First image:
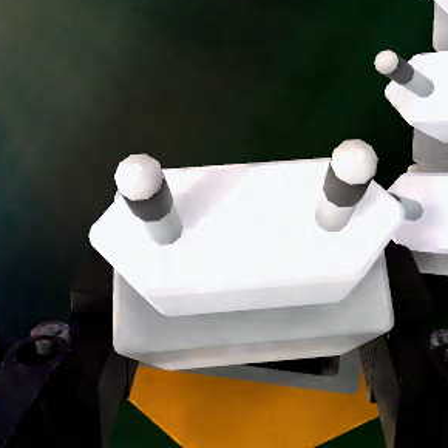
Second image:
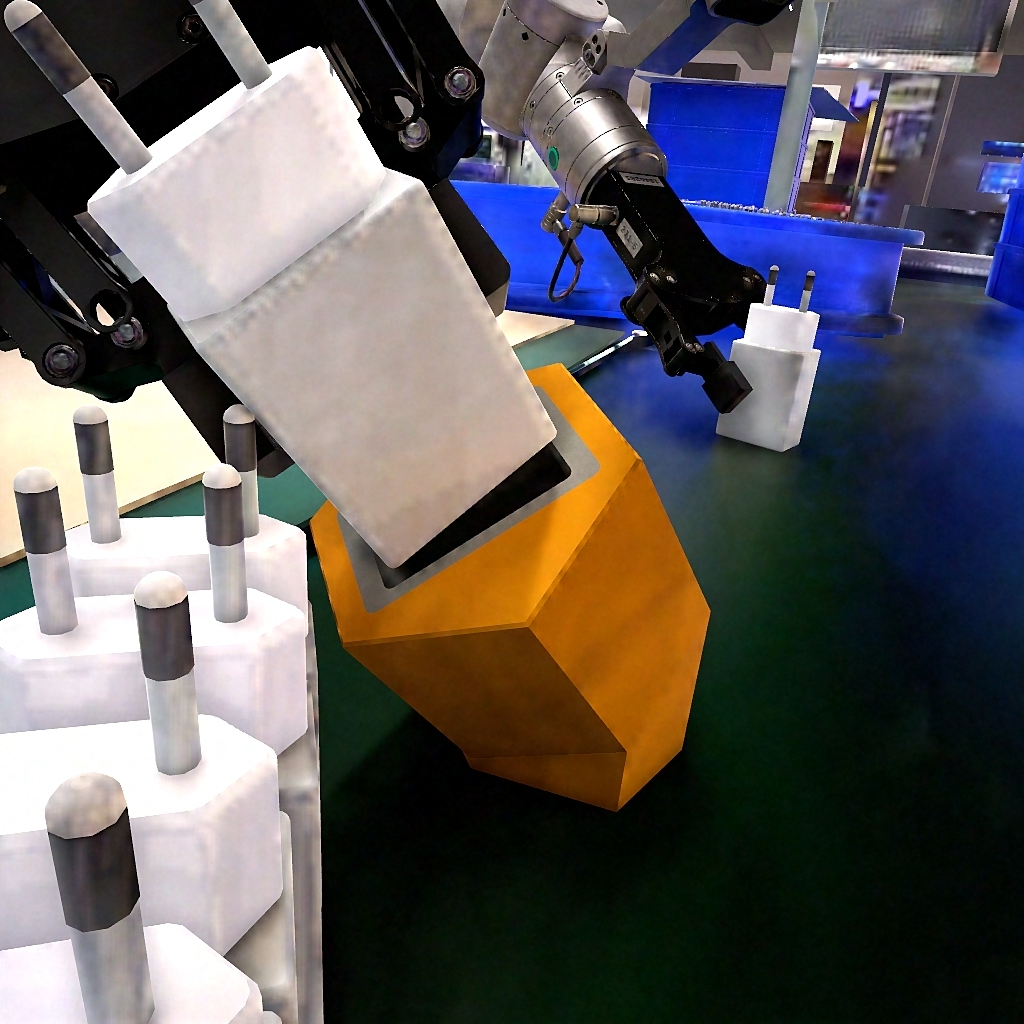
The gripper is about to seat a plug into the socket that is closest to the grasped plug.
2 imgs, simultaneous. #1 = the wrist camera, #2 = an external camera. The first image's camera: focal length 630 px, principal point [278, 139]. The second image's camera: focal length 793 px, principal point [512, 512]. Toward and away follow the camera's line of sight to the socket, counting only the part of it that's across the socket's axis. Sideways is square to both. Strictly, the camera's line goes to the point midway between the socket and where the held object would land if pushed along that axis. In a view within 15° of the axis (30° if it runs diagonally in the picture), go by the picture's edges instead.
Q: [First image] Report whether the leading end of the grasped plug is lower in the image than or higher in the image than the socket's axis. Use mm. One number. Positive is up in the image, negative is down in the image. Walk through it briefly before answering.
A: Leading end at [251, 305], socket at [253, 306]
Gap along the axis ≈ 4.2 mm
Pushed straight in, it lands at [251, 308]
Its miss has a component of 2.1 px down in the image
Scale that way ≈ 4.78 px/mm
Offset = 2.1 / 4.78 = 0.4 mm
Final answer: -0.4
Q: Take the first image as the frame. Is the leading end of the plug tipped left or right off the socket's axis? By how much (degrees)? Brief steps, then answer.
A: Leading end at [251, 305]
50 mm back along its center line: [250, 253]
If it were straight, that would be at [255, 238]
The difference has a component of 5.1 px left
At about 7.44 px/mm, that's 5.1 / 7.44 = 0.7 mm
Its tail end leans asin(0.7 / 50) = 1° that way, so its leading end points right
Final answer: Right, 1°
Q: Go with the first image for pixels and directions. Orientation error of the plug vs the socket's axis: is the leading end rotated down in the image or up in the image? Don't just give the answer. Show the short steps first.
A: Leading end at [251, 305]
50 mm back along its center line: [250, 253]
If it were straight, that would be at [255, 238]
The difference has a component of 15.2 px down in the image
At about 7.28 px/mm, that's 15.2 / 7.28 = 2.1 mm
Its tail end leans asin(2.1 / 50) = 2° that way, so its leading end points up in the image
Final answer: Up
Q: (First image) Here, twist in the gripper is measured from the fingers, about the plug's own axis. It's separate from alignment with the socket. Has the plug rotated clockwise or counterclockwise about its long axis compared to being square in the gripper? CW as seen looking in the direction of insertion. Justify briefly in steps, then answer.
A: Across its leading end, its midline runs from [162, 312] to [339, 297]
Square in the fingers, that would run from [162, 303] to [340, 306]
So it's rolled about 6° counterclockwise
Final answer: Counterclockwise
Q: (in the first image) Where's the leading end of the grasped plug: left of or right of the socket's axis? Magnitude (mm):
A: Left, 0.5 mm
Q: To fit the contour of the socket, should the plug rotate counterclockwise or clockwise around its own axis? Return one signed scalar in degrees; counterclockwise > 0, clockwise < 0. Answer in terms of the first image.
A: -12
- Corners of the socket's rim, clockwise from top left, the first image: [175, 240], [347, 262], [338, 377], [153, 353]
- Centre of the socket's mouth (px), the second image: [458, 492]
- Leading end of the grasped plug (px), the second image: [449, 475]
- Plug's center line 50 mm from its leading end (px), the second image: [281, 236]
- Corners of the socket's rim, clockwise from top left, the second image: [357, 508], [523, 402], [574, 473], [386, 592]
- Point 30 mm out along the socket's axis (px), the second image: [372, 374]
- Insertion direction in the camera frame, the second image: [0.40, 0.59, 0.70]
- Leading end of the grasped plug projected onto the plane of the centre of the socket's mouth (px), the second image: [460, 489]
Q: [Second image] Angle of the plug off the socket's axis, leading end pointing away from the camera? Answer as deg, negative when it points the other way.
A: -2
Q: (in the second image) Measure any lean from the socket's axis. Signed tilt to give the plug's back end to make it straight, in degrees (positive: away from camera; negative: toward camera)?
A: -2°
